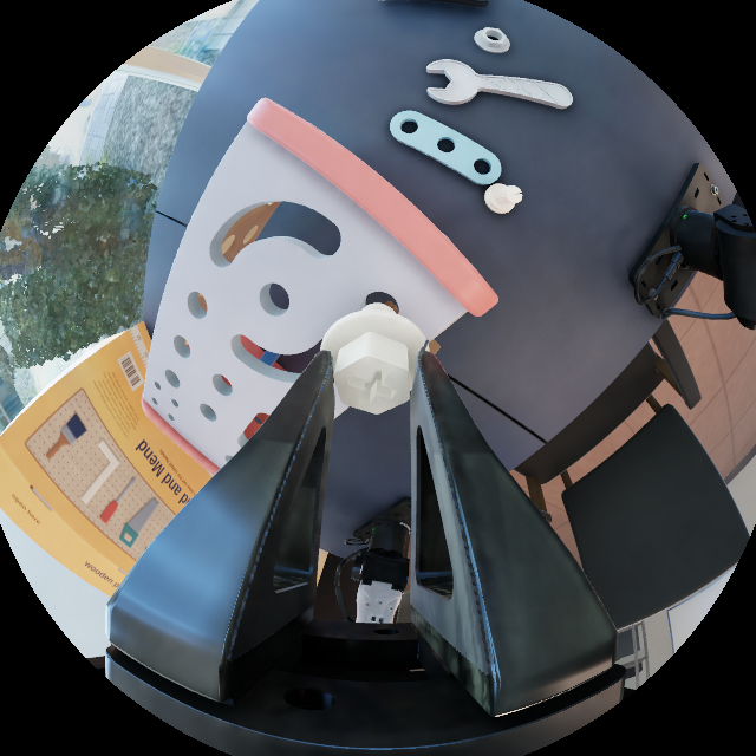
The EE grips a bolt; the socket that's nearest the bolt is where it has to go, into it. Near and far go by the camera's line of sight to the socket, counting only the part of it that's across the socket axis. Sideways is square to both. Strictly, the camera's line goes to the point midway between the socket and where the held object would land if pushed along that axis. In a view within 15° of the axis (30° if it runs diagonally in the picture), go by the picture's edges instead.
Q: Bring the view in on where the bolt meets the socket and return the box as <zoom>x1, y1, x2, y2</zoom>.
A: <zoom>300, 260, 450, 410</zoom>
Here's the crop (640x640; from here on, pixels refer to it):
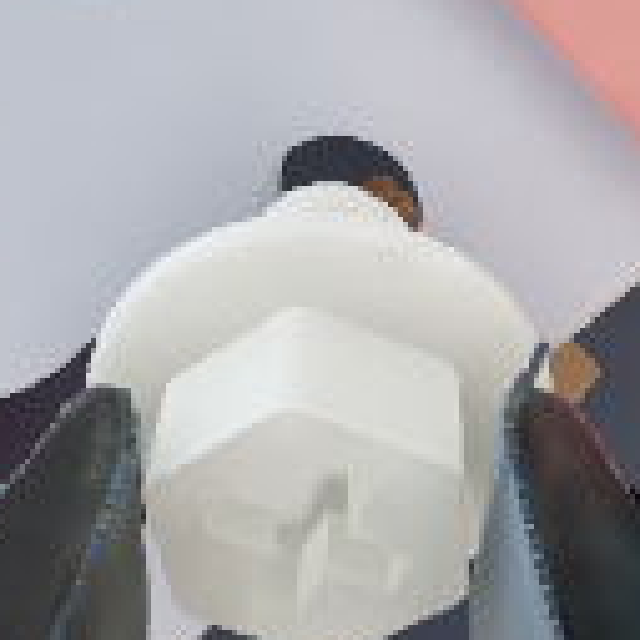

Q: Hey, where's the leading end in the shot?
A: [328, 242]

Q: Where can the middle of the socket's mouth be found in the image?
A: [339, 215]

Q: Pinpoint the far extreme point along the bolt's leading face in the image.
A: [295, 296]

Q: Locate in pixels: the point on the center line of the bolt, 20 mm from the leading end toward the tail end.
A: [317, 376]

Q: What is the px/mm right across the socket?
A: 10.8

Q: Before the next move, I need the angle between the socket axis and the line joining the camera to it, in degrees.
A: 21

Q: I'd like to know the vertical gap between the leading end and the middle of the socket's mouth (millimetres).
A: 6.3

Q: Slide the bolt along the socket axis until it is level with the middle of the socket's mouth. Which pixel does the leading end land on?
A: [340, 219]

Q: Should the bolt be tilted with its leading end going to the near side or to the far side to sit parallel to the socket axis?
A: Far side

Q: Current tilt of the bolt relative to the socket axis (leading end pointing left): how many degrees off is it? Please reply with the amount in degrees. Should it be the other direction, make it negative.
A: 12

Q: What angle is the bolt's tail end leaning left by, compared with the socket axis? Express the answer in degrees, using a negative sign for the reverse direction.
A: -12
